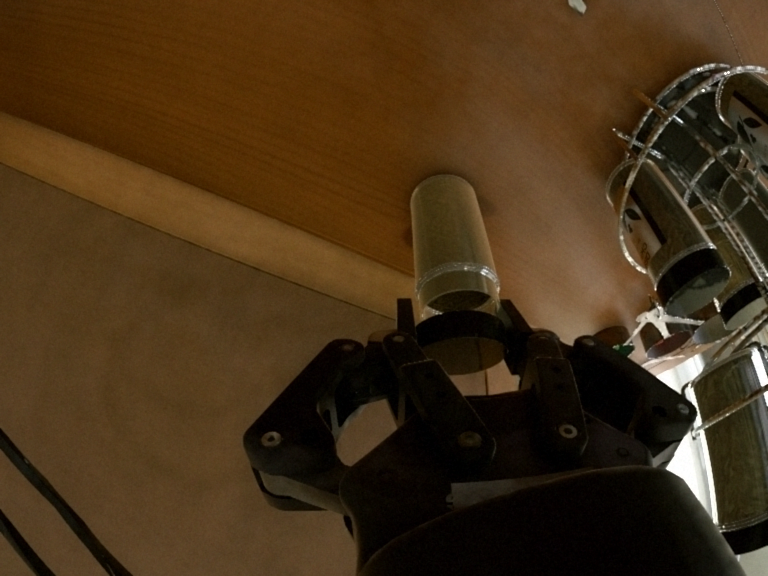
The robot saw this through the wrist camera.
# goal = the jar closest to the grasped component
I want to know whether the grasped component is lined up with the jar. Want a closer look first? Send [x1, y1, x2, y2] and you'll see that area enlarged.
[400, 250, 570, 420]
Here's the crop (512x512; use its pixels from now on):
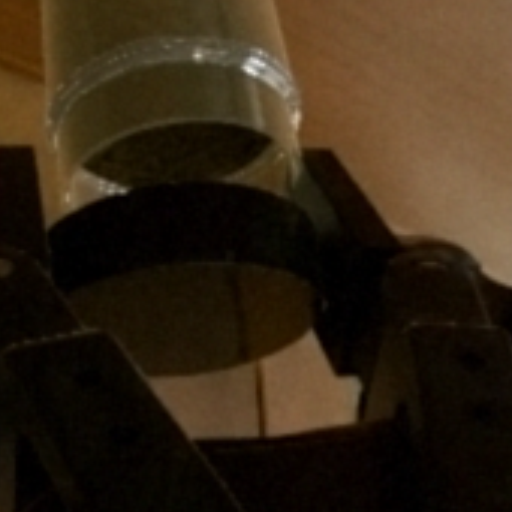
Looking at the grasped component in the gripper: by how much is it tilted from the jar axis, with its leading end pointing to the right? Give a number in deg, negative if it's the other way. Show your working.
Leading end at (174, 255)
10 mm back along its center line: (179, 313)
If it were straight, that would be at (180, 312)
The difference has a component of 1.0 px to the left
At about 6.54 px/mm, that's 1.0 / 6.54 = 0.2 mm
Its tail end leans asin(0.2 / 10) = 1° that way, so its leading end points to the right
So: 1
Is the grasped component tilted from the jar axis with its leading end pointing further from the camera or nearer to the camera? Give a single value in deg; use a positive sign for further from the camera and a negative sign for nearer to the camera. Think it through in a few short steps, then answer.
If it were straight, the grasped component would be seen about 61° from end-on
It's seen about 63° from end-on
Its tail end leans 63 - 61 = 2° further from the camera, so its leading end points nearer to the camera
So: -2
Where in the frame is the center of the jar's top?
(182, 191)
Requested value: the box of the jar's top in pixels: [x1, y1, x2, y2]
[60, 115, 303, 253]
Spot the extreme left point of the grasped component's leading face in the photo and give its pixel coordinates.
(33, 270)
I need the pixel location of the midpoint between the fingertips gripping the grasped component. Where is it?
(161, 202)
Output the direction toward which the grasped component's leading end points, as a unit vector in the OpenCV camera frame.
[0.02, -0.81, 0.58]
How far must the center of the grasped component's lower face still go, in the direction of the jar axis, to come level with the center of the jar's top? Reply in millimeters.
11.5 mm
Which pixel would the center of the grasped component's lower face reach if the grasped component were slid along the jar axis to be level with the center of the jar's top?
(167, 194)
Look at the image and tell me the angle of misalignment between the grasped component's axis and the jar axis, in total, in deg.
2
